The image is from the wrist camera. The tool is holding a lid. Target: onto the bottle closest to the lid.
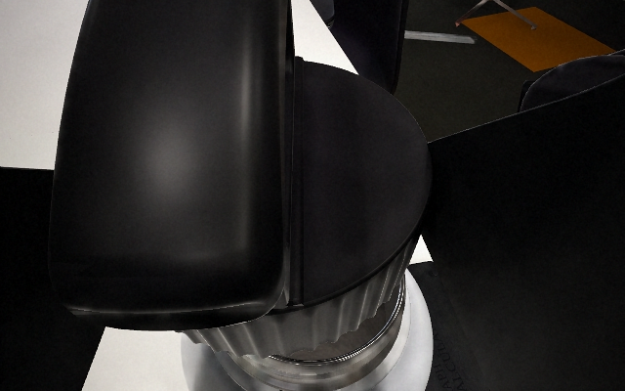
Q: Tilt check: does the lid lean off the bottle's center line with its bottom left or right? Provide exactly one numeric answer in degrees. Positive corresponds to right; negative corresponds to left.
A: 4

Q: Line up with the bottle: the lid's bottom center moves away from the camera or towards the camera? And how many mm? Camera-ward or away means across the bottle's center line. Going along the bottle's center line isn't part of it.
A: Away, 1.8 mm

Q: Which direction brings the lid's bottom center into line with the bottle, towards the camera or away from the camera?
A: Away

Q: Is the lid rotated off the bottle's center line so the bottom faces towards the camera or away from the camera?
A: Away

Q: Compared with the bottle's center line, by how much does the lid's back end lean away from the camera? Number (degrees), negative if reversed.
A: -4
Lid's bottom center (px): (274, 217)
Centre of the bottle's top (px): (309, 269)
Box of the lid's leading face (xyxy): [132, 124, 413, 359]
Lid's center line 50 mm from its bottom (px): (239, 25)

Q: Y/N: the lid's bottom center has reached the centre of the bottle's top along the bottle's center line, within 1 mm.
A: No
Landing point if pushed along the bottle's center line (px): (277, 274)
